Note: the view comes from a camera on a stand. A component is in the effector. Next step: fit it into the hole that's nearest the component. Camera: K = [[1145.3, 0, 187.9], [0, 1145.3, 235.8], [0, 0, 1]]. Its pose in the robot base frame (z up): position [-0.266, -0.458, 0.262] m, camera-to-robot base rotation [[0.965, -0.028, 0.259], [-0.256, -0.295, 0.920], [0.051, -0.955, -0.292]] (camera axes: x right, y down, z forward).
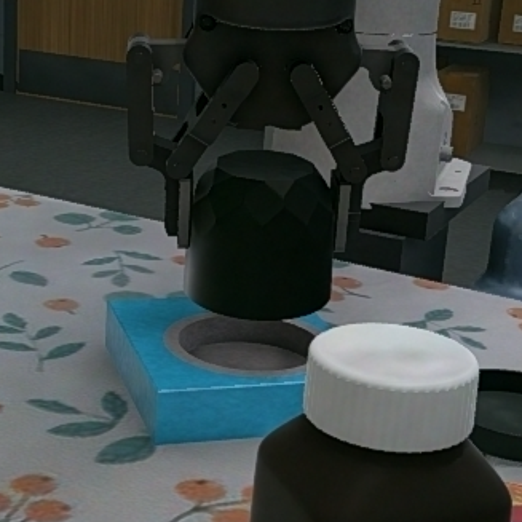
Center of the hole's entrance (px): (249, 341)
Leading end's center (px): (256, 288)
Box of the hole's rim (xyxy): [177, 315, 321, 370]
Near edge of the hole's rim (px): (247, 370)
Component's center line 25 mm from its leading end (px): (259, 243)
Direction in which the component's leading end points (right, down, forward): [-0.04, 0.93, 0.37]
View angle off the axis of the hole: 68°
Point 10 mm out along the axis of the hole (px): (250, 324)
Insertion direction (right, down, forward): [-0.05, 0.95, 0.29]
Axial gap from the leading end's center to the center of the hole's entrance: 0.035 m
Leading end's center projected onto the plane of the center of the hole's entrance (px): (252, 351)
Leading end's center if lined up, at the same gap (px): (254, 279)
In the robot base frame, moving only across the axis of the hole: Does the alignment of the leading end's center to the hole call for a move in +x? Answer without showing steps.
Yes
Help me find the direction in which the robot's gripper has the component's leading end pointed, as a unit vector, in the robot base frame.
[0.04, 0.08, -1.00]
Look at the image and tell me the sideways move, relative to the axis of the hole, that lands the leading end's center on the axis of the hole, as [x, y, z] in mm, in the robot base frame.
[3.0, 13.6, 0.0]
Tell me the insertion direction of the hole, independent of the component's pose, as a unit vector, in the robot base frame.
[0.00, 0.00, -1.00]
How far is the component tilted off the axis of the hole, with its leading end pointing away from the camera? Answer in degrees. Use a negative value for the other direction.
5
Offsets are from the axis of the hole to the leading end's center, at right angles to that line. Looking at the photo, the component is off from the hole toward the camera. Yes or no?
Yes
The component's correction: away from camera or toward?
Away from the camera.
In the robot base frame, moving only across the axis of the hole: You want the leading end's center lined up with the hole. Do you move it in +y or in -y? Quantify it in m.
0.014 m +y
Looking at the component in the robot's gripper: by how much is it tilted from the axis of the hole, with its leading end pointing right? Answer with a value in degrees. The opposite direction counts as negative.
0
